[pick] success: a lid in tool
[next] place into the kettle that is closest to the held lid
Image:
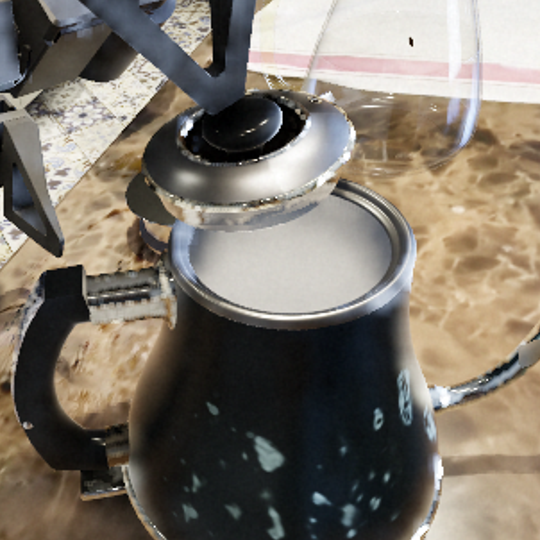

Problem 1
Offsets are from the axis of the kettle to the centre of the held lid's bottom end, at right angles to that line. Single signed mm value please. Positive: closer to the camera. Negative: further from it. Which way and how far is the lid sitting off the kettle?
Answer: -21.2

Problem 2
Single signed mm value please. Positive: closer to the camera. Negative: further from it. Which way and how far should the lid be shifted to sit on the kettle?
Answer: 21.2

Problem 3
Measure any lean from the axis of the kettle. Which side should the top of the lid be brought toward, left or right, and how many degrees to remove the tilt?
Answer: Right, 6°

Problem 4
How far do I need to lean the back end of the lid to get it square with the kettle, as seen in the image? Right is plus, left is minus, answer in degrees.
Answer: 6°

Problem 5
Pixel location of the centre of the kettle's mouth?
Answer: (287, 236)

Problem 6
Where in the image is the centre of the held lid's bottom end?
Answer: (247, 176)

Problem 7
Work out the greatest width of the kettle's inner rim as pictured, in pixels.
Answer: 229

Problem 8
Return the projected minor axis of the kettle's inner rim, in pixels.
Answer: 139

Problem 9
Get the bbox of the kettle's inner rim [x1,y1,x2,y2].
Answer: [177, 173, 406, 313]

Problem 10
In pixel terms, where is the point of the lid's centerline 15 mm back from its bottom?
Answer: (243, 143)

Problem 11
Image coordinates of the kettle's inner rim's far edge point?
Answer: (287, 173)

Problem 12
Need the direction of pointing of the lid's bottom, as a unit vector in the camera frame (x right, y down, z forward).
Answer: [0.24, 0.68, 0.69]

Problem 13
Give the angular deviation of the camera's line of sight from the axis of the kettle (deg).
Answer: 52

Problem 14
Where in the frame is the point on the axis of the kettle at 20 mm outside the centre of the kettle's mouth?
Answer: (289, 192)

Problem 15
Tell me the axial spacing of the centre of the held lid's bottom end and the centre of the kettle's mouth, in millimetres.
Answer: 12.9

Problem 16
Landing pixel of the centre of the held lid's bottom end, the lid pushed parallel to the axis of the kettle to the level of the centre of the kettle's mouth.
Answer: (247, 203)
